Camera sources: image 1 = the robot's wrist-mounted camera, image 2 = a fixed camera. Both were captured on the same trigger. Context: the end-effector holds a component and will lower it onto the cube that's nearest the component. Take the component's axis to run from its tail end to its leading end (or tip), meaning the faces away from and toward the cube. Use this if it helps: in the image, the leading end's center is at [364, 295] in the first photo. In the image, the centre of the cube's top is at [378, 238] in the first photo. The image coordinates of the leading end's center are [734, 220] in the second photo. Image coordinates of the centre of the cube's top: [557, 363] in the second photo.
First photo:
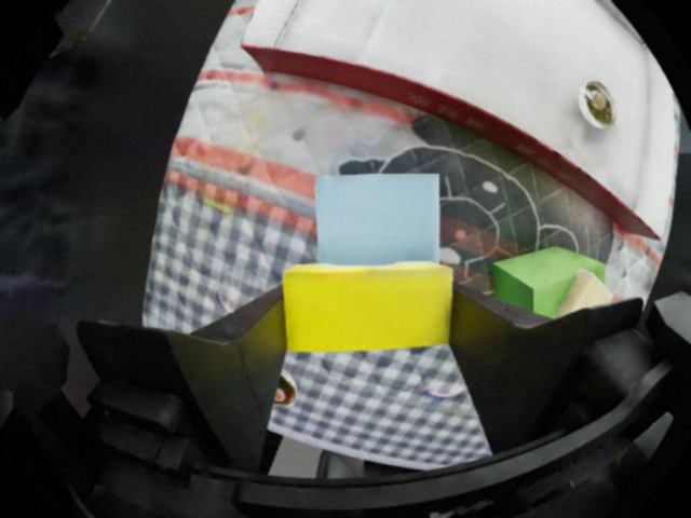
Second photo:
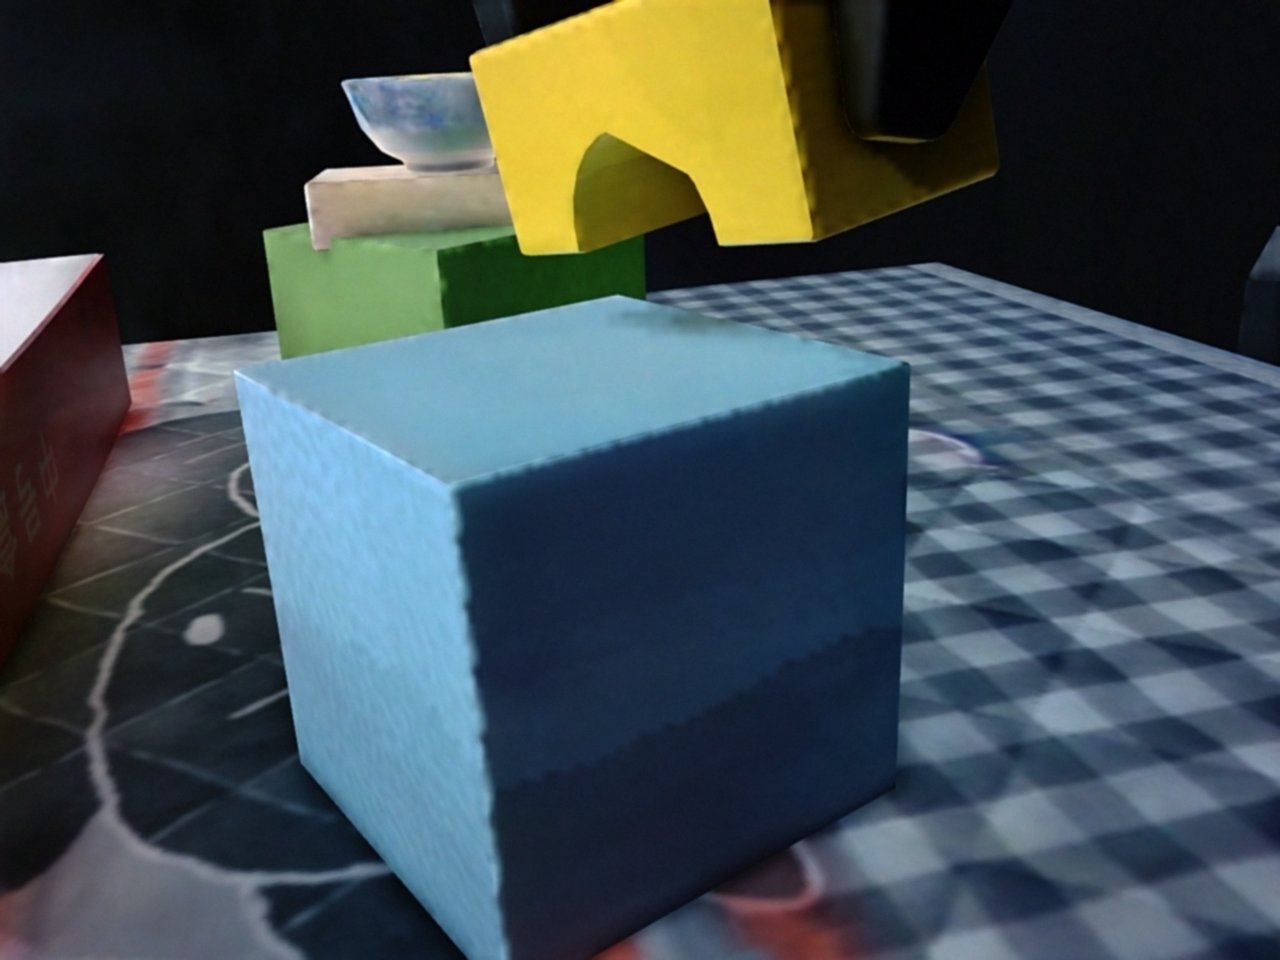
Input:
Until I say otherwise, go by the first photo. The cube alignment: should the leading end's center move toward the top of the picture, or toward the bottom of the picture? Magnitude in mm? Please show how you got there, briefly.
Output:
Leading end at [364, 295], cube at [378, 238]
Gap along the axis ≈ 15.0 mm
Pushed straight on, it lands at [365, 285]
Its miss has a component of 47.0 px toward the bottom of the picture
Scale that way ≈ 2.03 px/mm
Offset = 47.0 / 2.03 = 23.2 mm
=> up, 23.2 mm

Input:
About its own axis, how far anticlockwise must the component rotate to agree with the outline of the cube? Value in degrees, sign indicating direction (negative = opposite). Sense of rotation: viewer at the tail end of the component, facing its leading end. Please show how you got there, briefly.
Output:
Across its leading end, its midline runs from [296, 297] to [428, 292]
Matched to the cube, that would run from [296, 297] to [429, 292]
So it's rolled about 1° clockwise
=> +1

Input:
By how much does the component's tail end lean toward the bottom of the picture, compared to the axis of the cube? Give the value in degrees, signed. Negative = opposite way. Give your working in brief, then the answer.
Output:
Leading end at [364, 295]
20 mm back along its center line: [368, 307]
If it were straight, that would be at [361, 314]
The difference has a component of 7.0 px toward the top of the picture
At about 2.48 px/mm, that's 7.0 / 2.48 = 2.8 mm
Its tail end leans asin(2.8 / 20) = 8° that way, so its leading end points toward the bottom of the picture
=> -8
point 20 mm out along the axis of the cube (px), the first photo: [379, 245]
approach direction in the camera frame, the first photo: [0.11, -0.22, 0.97]
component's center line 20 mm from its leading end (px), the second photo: [698, 52]
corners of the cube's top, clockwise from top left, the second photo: [228, 366], [618, 292], [914, 360], [448, 488]
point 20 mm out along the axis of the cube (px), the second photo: [545, 195]
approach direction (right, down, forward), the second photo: [0.05, 0.94, 0.35]
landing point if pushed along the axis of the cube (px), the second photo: [736, 339]

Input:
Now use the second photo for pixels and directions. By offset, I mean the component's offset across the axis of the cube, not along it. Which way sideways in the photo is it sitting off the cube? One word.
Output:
right

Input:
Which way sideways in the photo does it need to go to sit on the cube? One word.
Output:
left

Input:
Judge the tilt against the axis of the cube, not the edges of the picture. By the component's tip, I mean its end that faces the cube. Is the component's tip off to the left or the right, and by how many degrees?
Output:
The right, 11°

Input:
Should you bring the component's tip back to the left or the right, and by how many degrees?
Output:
The left, 11°

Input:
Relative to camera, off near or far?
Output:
Far

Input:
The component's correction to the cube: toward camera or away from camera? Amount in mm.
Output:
Toward camera, 8.0 mm.
